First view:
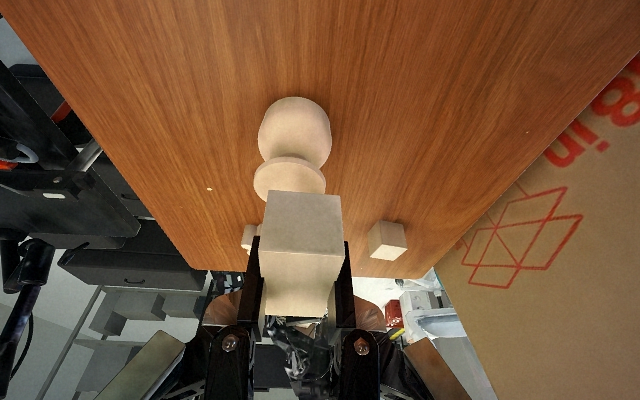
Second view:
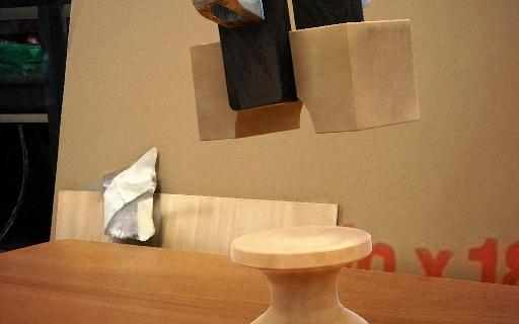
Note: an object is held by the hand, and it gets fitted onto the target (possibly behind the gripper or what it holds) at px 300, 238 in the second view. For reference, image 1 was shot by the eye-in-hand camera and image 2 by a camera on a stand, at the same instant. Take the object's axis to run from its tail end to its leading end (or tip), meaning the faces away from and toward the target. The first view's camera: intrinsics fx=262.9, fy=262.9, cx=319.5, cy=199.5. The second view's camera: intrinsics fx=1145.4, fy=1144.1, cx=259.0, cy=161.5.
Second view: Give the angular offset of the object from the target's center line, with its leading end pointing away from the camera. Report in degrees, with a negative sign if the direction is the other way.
-3
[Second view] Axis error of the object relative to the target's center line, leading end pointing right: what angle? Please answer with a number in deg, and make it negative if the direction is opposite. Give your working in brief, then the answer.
Leading end at (306, 131)
20 mm back along its center line: (299, 62)
If it were straight, that would be at (302, 62)
The difference has a component of 3.0 px left
At about 3.45 px/mm, that's 3.0 / 3.45 = 0.9 mm
Its tail end leans asin(0.9 / 20) = 3° that way, so its leading end points right
Answer: 3
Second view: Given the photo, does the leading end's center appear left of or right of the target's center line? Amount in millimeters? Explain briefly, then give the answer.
Leading end at (306, 131), target at (300, 238)
Gap along the axis ≈ 30.3 mm
Pushed straight on, it lands at (312, 232)
Its miss has a component of 12.8 px right
Scale that way ≈ 3.43 px/mm
Offset = 12.8 / 3.43 = 3.7 mm
Answer: 3.7 mm right
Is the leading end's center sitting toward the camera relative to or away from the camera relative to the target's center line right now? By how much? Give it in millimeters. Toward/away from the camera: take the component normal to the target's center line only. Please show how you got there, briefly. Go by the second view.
The second view: leading end at (306, 131), target at (300, 238)
The first view: leading end at (300, 234), target at (289, 188)
Let g be the gap along the axis, d the offset away from the second view's camera, and s the offset to the right in the second view
s ≈ 3.7 mm
In the second view it looks 31.1 mm out along the axis: 0.98 g + 0.19 d = 31.1
In the first view it looks 7.9 mm across the axis (right is positive): 0.72 d + 0.69 s = 7.9
Solving: g = 30.3 mm, d = 7.4 mm
Answer: 7.4 mm away
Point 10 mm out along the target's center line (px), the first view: (287, 202)
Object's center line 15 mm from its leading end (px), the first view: (298, 262)
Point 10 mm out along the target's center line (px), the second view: (298, 204)
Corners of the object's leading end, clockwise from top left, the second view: (199, 141), (264, 131), (420, 120), (357, 131)
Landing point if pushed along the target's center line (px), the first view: (303, 187)
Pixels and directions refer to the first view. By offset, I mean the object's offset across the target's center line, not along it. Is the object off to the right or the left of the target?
It's off to the right.
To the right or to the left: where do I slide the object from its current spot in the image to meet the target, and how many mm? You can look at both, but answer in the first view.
To the left, 8.0 mm
